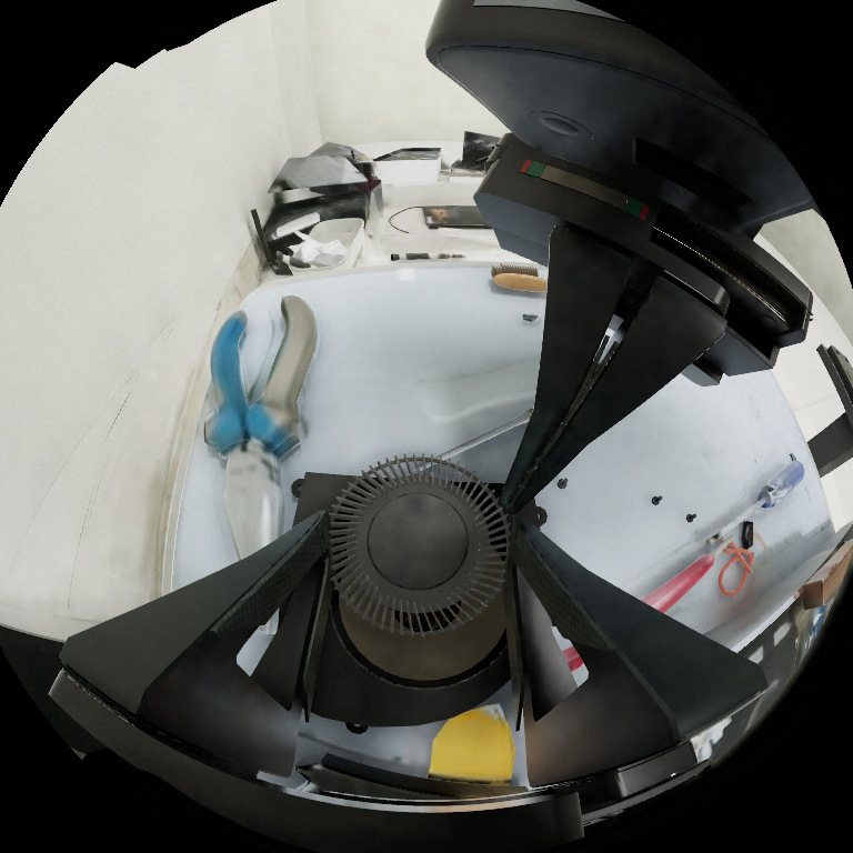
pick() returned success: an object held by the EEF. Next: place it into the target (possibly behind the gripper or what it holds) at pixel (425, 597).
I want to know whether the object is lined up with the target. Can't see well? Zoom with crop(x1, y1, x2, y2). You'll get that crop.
crop(210, 360, 660, 810)
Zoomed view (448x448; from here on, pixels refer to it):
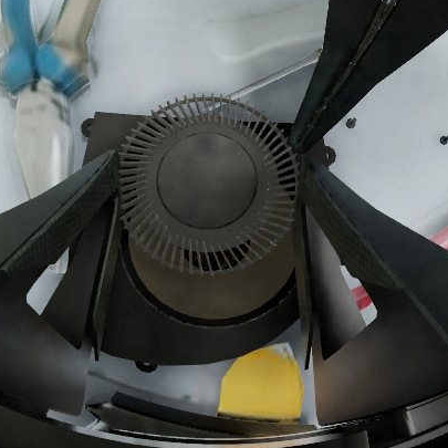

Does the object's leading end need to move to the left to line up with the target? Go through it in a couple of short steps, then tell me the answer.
Bottom at (207, 182), target at (214, 236)
Gap along the axis ≈ 2.7 mm
Pushed straight in, it lands at (207, 183)
Its miss has a component of 7.6 px to the left
Scale that way ≈ 3.15 px/mm
Offset = 7.6 / 3.15 = 2.4 mm
Final answer: no

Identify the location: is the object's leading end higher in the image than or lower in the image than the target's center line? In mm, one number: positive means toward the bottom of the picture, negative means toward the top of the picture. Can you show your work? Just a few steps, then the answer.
Bottom at (207, 182), target at (214, 236)
Gap along the axis ≈ 2.7 mm
Pushed straight in, it lands at (207, 183)
Its miss has a component of 53.1 px toward the top of the picture
Scale that way ≈ 3.04 px/mm
Offset = 53.1 / 3.04 = 17.5 mm
Final answer: -17.5
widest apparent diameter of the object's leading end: 183 px
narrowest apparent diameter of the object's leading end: 175 px
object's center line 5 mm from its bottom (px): (206, 179)
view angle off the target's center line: 0°
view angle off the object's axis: 10°
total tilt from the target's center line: 0°
